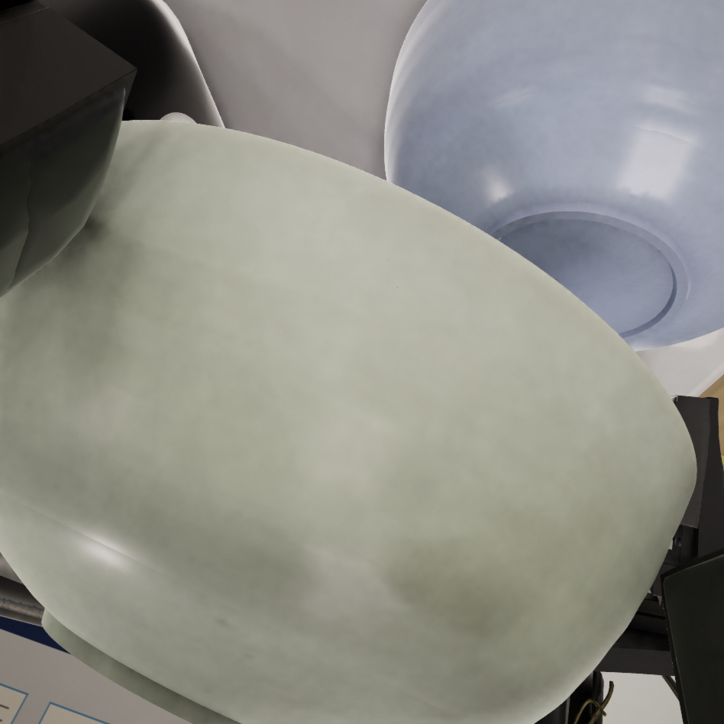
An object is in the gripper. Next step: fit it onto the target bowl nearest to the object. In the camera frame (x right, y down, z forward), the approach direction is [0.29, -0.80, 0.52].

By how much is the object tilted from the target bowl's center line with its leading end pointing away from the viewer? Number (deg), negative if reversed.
-3

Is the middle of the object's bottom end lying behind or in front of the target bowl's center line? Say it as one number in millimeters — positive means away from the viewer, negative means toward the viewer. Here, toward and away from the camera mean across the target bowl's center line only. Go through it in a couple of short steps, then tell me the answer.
Leading end at (344, 389), target bowl at (572, 287)
Gap along the axis ≈ 50.7 mm
Pushed straight on, it lands at (410, 217)
Its miss has a component of 30.6 px toward the viewer
Scale that way ≈ 2.66 px/mm
Offset = 30.6 / 2.66 = 11.5 mm
Answer: -11.5
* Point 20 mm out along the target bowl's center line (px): (562, 351)
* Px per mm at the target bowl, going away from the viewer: 2.6
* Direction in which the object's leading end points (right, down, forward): [0.40, -0.80, 0.45]
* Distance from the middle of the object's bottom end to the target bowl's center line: 45.6 mm
